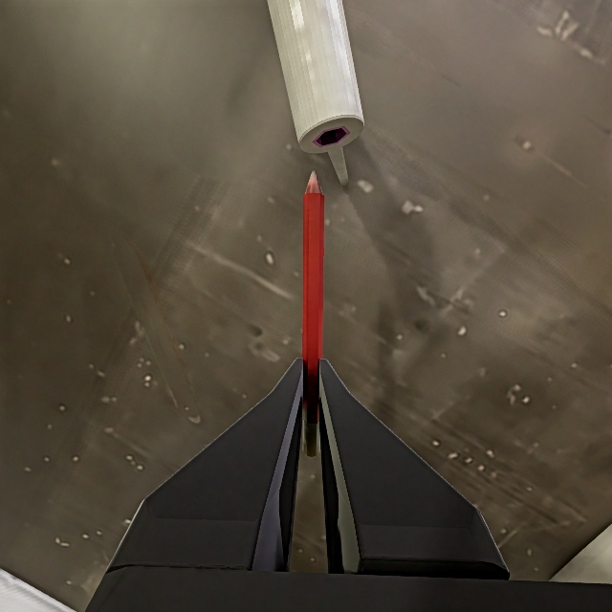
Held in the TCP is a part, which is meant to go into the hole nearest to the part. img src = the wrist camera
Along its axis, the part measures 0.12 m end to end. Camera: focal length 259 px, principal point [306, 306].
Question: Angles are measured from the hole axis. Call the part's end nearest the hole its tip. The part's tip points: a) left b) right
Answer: b
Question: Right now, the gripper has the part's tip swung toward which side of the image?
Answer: Right
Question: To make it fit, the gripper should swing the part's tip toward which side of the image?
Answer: Left
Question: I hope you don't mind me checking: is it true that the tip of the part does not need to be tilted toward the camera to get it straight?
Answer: No
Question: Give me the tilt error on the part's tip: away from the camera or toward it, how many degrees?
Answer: Away from the camera, 3°
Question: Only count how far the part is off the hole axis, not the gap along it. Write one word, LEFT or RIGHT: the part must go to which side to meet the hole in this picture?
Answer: RIGHT
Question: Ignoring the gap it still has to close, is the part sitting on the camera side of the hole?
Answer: No
